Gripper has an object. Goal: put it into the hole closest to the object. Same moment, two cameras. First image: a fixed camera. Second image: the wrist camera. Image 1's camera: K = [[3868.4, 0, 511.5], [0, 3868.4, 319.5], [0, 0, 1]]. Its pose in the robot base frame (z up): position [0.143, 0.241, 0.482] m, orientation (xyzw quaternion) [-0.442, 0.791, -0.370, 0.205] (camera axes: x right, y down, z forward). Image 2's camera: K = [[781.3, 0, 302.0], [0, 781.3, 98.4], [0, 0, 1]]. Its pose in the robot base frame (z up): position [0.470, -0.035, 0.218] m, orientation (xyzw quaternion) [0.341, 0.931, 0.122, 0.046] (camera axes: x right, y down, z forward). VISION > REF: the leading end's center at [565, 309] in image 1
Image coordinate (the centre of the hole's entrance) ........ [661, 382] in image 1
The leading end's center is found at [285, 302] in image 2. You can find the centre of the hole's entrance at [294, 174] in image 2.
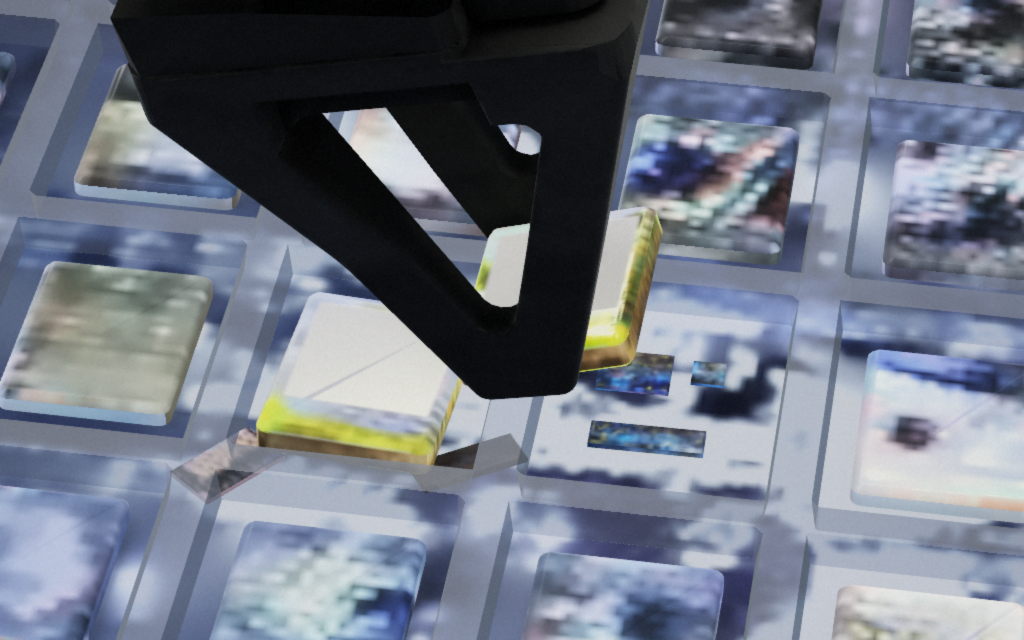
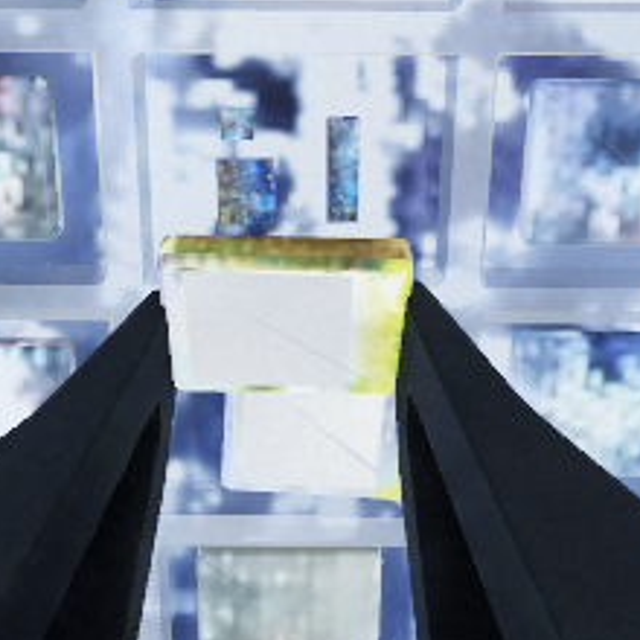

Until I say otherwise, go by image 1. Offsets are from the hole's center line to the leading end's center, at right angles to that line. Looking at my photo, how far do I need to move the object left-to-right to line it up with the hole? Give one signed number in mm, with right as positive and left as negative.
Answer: +14 mm
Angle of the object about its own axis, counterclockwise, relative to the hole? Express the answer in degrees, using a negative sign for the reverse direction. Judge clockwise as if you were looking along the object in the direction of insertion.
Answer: 0
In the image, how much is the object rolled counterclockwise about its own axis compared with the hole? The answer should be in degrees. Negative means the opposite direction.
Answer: 0
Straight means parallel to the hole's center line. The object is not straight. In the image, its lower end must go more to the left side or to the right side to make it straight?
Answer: left
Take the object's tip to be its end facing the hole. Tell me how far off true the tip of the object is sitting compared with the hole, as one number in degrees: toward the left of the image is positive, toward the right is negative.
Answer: -18°
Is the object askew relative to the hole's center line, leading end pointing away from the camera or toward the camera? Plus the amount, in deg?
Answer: 3° toward
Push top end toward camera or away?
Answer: toward
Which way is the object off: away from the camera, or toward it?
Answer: away
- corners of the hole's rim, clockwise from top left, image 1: [561, 271], [800, 295], [768, 501], [514, 474]
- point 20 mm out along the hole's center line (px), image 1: [665, 277]
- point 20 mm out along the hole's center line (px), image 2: [292, 232]
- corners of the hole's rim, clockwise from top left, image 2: [130, 52], [459, 54], [446, 287], [142, 286]
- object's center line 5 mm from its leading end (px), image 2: [284, 331]
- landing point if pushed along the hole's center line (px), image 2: [287, 265]
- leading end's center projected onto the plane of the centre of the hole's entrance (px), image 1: [564, 367]
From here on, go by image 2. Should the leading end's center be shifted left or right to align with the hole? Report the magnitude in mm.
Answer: 1 mm right
